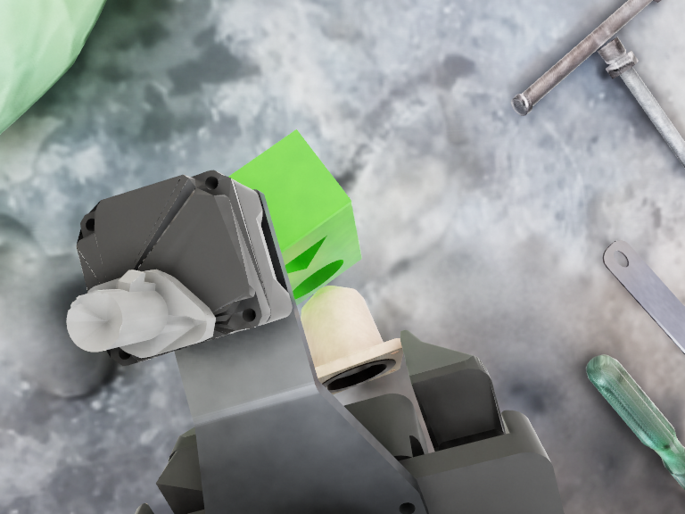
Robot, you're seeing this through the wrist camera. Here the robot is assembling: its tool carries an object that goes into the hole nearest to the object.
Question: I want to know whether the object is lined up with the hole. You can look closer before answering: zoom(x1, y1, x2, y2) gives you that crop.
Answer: zoom(220, 200, 450, 430)
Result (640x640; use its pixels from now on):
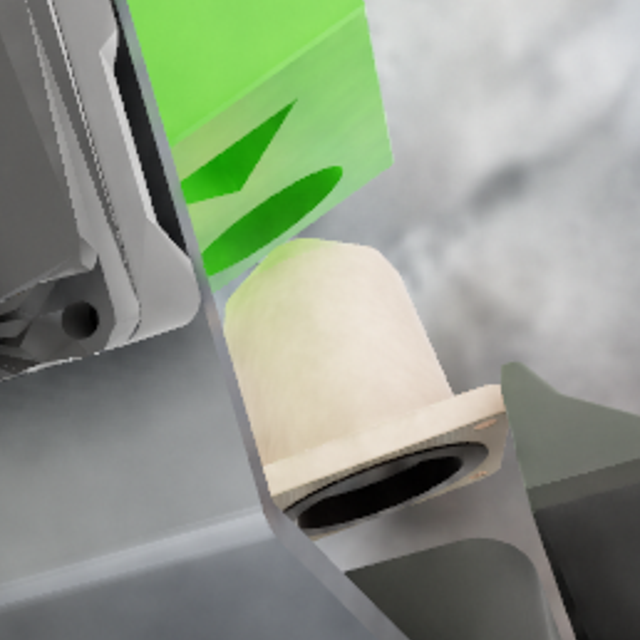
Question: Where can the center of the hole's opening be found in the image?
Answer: (267, 223)
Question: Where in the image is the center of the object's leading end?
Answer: (291, 251)
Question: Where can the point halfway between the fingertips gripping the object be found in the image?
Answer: (372, 440)
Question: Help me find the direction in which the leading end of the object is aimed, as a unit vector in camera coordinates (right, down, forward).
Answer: [-0.33, -0.84, 0.42]
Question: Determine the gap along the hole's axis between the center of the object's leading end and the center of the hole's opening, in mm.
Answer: 8
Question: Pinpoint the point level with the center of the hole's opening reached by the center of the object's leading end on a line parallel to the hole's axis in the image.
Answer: (264, 212)
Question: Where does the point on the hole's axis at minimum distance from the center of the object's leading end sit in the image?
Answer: (294, 260)
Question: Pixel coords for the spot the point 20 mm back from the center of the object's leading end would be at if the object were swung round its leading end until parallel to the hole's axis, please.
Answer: (361, 349)
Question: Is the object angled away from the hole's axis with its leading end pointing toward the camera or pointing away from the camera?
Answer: Away
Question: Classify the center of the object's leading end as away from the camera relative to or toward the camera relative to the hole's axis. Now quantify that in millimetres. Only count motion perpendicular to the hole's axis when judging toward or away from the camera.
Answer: 9 mm toward
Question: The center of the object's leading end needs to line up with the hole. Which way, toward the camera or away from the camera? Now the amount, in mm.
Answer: 9 mm away
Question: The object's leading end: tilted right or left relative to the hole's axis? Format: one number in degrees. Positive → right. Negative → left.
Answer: +14.5
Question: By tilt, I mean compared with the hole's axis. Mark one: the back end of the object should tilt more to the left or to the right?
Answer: right
